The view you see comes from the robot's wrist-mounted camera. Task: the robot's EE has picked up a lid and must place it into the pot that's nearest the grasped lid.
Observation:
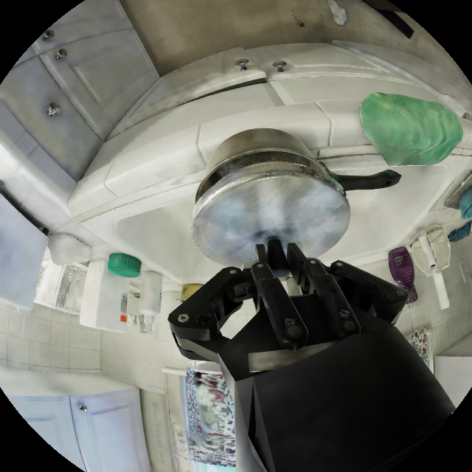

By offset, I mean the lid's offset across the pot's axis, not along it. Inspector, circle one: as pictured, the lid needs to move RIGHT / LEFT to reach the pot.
Left
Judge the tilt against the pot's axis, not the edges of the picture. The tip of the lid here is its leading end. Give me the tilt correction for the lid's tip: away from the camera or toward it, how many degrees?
Toward the camera, 5°
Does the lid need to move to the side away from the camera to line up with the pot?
Yes
